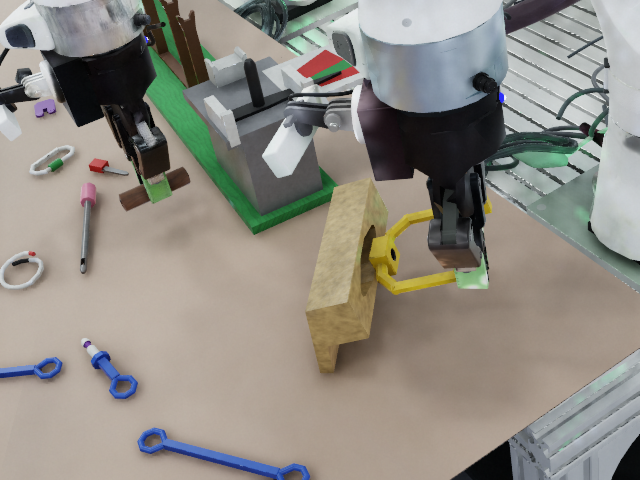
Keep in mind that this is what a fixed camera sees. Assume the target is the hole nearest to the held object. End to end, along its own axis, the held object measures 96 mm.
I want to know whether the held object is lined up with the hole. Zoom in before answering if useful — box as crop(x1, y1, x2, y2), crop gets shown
crop(320, 190, 500, 370)
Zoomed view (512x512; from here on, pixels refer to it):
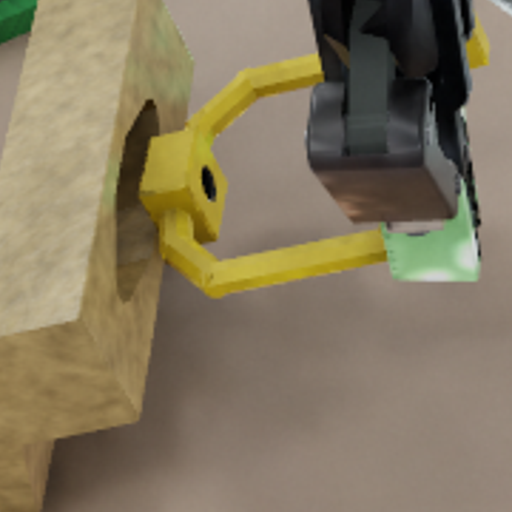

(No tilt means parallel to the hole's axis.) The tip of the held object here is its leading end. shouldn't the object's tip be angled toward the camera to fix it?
yes

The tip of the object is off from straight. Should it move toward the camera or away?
toward

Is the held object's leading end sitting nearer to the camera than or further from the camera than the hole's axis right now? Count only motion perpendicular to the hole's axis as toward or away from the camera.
Further

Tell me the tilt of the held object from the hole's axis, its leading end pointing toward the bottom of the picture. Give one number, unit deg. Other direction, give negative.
-1
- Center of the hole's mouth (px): (138, 197)
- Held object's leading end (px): (158, 194)
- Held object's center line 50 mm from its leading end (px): (317, 159)

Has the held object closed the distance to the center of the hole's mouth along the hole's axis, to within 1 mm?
Yes
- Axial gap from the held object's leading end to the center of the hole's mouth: 1 mm
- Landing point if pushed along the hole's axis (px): (155, 195)
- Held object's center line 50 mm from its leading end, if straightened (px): (318, 156)
